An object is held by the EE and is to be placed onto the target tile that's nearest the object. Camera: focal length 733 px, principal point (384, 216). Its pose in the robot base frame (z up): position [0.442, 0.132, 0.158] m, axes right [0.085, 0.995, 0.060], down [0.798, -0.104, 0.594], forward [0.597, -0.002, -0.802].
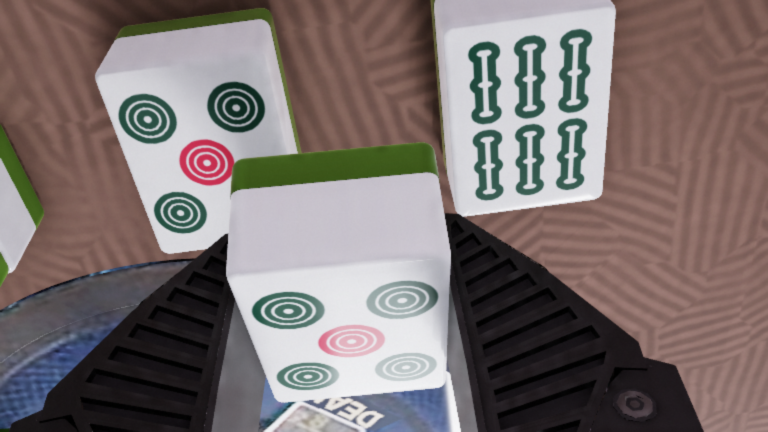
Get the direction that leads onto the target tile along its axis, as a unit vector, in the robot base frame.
[0.00, 0.00, -1.00]
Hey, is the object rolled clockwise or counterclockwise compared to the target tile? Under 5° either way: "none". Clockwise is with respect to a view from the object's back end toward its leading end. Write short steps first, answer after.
Across its leading end, its midline runs from (256, 239) to (433, 222)
Matched to the target tile, that would run from (257, 241) to (433, 220)
So it's rolled about 3° clockwise
Answer: none
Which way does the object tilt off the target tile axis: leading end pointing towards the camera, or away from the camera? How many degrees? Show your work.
If it were straight, the object would be seen about 38° from end-on
It's seen about 53° from end-on
Its back end leans 53 - 38 = 15° away from the camera, so its leading end points towards the camera
Answer: towards, 15°
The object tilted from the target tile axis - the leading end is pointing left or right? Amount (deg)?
left, 4°
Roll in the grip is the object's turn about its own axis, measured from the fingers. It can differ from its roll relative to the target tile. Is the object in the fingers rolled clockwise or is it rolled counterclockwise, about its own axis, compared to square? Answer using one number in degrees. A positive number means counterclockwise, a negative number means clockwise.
-1
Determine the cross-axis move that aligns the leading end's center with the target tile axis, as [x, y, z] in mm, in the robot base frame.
[-4.9, -29.9, 0.0]
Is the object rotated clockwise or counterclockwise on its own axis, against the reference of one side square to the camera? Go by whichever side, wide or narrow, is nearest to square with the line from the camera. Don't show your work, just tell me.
counterclockwise
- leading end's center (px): (344, 230)
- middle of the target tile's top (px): (207, 163)
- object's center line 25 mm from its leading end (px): (351, 341)
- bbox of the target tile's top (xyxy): [89, 49, 306, 257]
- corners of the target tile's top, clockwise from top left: (89, 72), (262, 49), (306, 239), (161, 257)
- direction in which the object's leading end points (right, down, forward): [-0.08, -0.79, 0.61]
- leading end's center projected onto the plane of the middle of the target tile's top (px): (343, 167)
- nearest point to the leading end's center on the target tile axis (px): (191, 226)
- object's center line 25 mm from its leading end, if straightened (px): (347, 318)
